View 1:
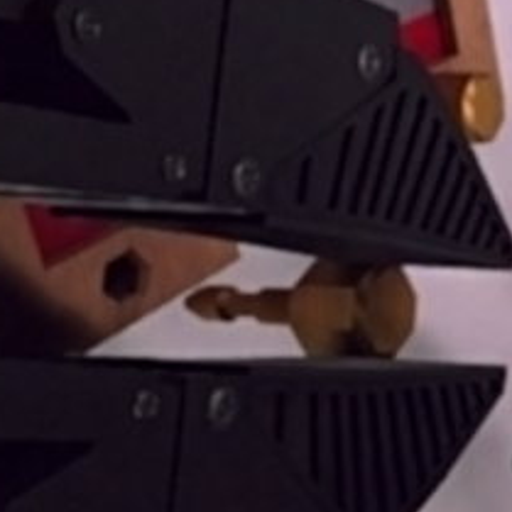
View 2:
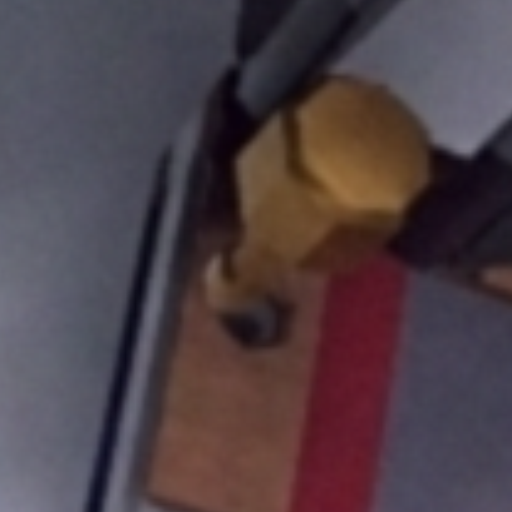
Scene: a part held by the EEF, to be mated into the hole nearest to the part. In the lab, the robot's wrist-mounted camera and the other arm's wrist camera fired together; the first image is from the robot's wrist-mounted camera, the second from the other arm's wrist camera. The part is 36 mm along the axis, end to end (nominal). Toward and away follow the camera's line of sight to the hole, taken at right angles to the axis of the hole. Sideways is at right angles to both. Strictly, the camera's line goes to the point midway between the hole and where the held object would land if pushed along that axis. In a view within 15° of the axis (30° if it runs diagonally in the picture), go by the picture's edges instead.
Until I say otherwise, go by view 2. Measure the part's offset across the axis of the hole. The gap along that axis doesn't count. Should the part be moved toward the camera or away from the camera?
away from the camera

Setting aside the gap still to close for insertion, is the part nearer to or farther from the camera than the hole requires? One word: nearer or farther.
nearer

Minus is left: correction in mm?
3.2 mm

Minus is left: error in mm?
-3.2 mm
